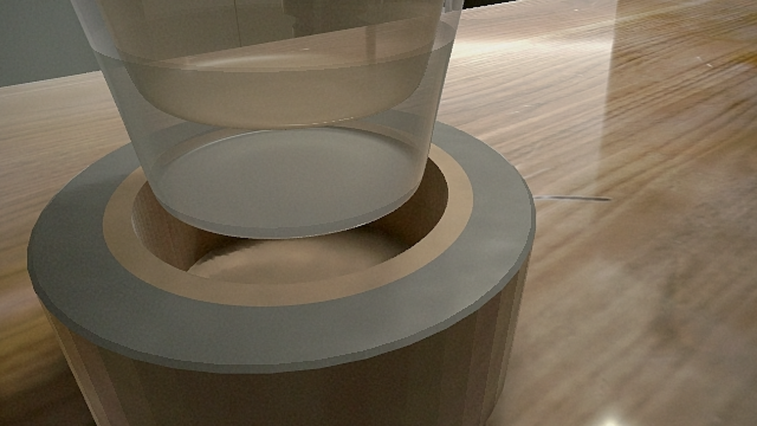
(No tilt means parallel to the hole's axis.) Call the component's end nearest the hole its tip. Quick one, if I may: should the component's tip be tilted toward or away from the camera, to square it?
Away
